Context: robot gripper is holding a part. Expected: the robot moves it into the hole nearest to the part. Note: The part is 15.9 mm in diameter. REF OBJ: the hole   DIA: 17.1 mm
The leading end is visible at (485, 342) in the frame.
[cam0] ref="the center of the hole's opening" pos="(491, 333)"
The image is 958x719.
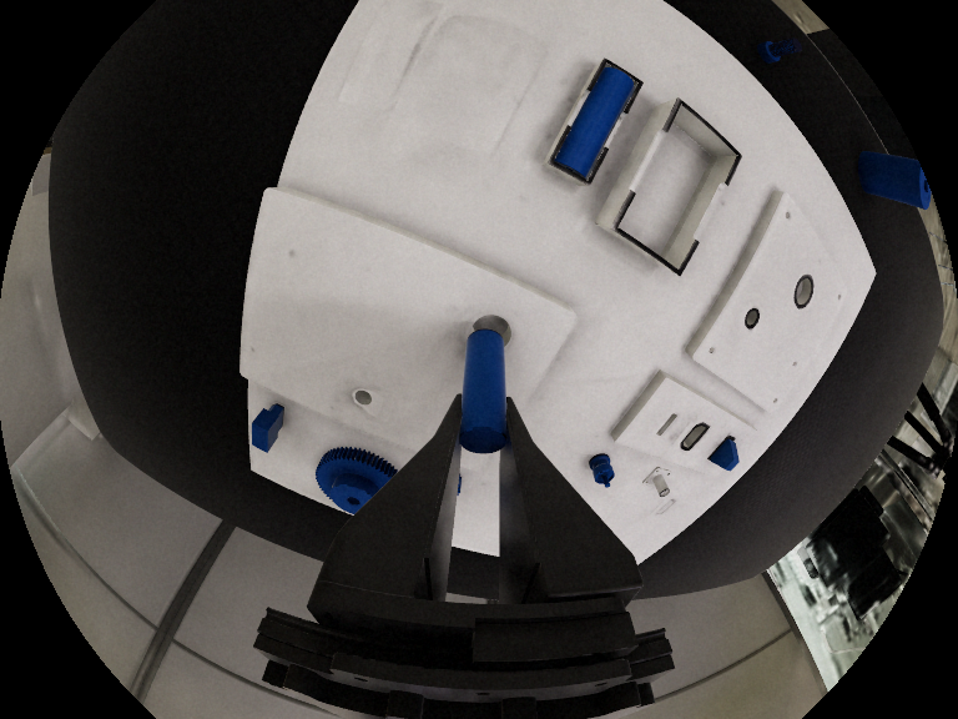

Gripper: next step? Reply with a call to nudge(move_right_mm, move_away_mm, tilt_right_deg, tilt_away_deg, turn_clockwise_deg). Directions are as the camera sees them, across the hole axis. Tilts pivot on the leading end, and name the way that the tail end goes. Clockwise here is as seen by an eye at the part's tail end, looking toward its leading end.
nudge(2.6, -2.3, 1, -14, 0)
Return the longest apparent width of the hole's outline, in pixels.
40
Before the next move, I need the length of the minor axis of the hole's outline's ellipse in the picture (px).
36
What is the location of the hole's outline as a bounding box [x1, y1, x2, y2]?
[471, 315, 510, 351]
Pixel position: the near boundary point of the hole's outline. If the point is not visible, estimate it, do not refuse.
(490, 315)
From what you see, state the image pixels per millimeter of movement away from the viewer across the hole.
2.1
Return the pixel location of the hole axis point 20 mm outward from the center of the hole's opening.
(492, 355)
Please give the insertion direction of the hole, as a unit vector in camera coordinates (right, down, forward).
[0.02, -0.48, 0.88]
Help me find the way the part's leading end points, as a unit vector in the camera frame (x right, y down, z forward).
[0.03, -0.68, 0.73]
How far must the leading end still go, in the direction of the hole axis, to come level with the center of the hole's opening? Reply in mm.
4.2 mm
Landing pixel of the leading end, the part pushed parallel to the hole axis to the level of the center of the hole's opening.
(485, 338)
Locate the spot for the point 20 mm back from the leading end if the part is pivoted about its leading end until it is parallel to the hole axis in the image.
(485, 366)
